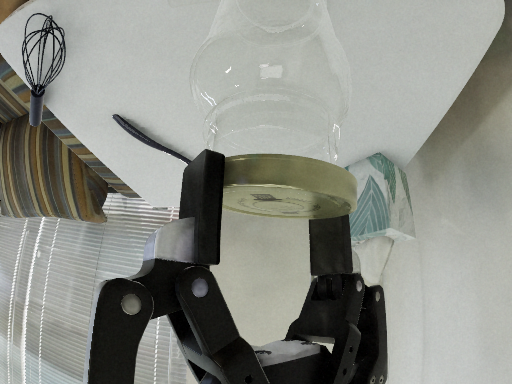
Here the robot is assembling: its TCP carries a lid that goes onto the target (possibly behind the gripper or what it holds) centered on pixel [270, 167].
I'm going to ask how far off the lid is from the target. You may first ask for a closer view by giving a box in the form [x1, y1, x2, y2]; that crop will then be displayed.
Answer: [110, 70, 360, 320]
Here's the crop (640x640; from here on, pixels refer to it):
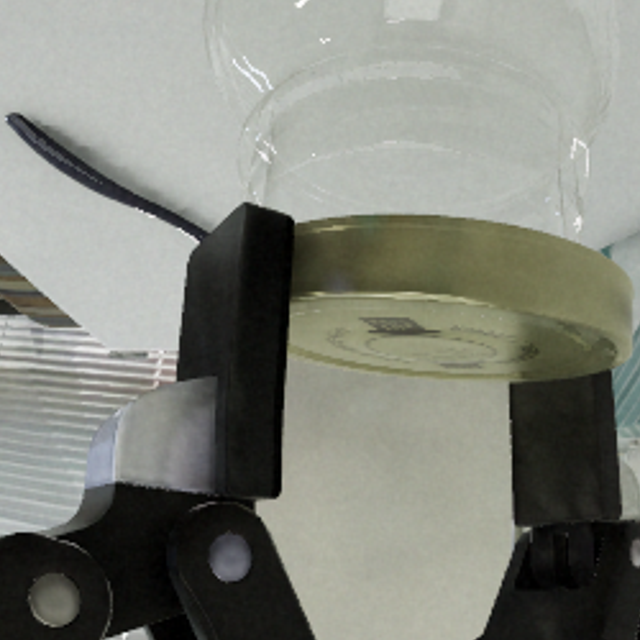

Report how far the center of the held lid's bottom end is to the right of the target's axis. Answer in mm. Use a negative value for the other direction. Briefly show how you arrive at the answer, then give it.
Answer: Leading end at (433, 288), target at (410, 248)
Gap along the axis ≈ 7.5 mm
Pushed straight on, it lands at (434, 249)
Its miss has a component of 23.2 px to the right
Scale that way ≈ 5.84 px/mm
Offset = 23.2 / 5.84 = 4.0 mm
Answer: 4.0

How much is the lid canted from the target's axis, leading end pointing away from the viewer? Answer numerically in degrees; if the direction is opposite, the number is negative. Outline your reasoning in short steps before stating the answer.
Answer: Leading end at (433, 288)
10 mm back along its center line: (429, 347)
If it were straight, that would be at (432, 345)
The difference has a component of 3.6 px away from the viewer
At about 2.18 px/mm, that's 3.6 / 2.18 = 1.7 mm
Its back end leans asin(1.7 / 10) = 10° that way, so its leading end points toward the viewer
Answer: -10

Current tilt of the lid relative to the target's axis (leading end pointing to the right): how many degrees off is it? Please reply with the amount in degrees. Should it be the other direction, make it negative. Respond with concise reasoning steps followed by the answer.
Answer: Leading end at (433, 288)
10 mm back along its center line: (429, 347)
If it were straight, that would be at (432, 345)
The difference has a component of 2.9 px to the left
At about 6.18 px/mm, that's 2.9 / 6.18 = 0.5 mm
Its back end leans asin(0.5 / 10) = 3° that way, so its leading end points to the right
Answer: 3
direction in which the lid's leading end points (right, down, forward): [0.09, -0.97, 0.23]
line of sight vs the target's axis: 61 degrees
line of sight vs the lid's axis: 74 degrees
